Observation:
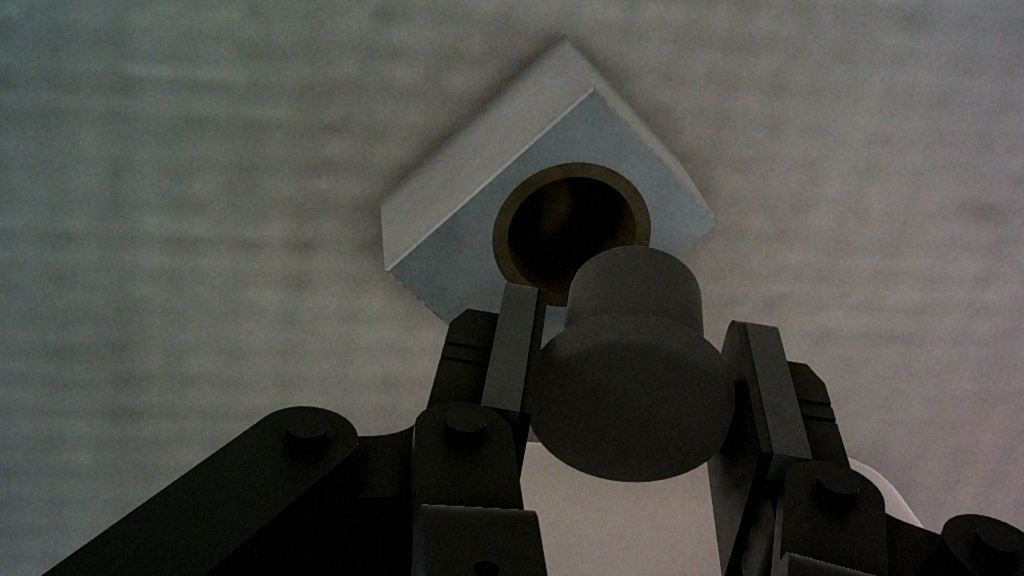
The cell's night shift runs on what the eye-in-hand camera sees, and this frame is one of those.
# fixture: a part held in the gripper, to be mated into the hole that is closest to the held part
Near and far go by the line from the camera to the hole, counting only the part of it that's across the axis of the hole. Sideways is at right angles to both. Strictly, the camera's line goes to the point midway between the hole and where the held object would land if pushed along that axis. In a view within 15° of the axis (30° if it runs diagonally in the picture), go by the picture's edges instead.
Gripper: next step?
Tilt the part's back end 16 deg right and 6 deg toward the camera, pivoting on its leading end. Move the part 6.2 mm left and 3.0 mm toward the camera. Then push it straight in.
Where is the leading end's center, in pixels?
(635,293)
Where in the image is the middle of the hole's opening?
(572,236)
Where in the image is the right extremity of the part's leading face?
(699,279)
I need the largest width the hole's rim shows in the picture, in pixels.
130
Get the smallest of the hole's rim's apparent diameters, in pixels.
114
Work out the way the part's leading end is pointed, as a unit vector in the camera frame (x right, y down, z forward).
[0.11, -0.64, 0.76]
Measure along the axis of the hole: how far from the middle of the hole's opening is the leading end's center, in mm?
20.8 mm
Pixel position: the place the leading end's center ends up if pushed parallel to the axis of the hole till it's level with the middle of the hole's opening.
(610,237)
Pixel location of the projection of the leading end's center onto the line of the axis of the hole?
(593,293)
